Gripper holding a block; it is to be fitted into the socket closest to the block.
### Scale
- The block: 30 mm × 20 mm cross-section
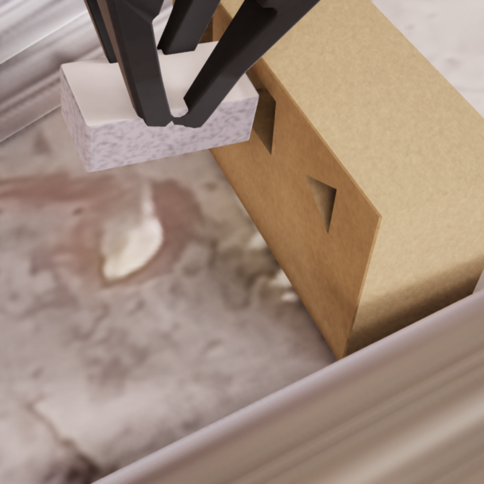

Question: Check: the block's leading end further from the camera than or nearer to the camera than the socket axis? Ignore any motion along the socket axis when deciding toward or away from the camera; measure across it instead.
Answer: nearer
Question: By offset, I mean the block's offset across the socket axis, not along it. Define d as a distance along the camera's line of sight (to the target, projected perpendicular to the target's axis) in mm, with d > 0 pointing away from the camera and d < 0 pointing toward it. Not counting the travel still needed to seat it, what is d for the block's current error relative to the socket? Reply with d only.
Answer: -3.2
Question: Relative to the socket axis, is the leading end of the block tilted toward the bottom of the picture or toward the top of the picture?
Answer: down
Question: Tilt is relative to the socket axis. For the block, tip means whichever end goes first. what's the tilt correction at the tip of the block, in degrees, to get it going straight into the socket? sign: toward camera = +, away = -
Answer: +3.5°
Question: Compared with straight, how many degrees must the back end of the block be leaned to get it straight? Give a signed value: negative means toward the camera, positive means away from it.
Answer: +3.5°
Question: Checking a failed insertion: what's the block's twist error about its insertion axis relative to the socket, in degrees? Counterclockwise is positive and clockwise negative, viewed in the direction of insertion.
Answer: -4.5°
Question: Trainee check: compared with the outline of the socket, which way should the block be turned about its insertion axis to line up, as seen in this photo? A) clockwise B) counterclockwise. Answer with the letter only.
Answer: B
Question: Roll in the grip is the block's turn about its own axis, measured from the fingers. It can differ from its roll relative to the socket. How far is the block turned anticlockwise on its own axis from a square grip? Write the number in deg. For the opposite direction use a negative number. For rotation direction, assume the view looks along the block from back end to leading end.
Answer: -6.3
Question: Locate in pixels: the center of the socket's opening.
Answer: (252, 99)
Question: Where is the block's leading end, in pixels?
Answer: (237, 89)
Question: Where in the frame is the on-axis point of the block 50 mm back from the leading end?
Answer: (96, 114)
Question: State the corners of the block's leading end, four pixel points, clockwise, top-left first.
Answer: (225, 39), (260, 96), (250, 140), (217, 83)
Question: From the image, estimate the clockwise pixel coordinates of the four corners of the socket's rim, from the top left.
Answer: (233, 42), (276, 101), (271, 155), (231, 96)
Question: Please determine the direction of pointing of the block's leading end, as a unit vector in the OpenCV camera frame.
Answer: [0.90, -0.23, 0.36]
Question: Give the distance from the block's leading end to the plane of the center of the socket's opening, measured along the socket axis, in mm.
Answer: 5.5 mm
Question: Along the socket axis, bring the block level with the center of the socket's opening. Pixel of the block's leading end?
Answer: (252, 86)
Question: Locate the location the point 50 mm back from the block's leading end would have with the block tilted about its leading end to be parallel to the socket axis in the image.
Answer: (98, 127)
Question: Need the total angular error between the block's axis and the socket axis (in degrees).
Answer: 5.7°
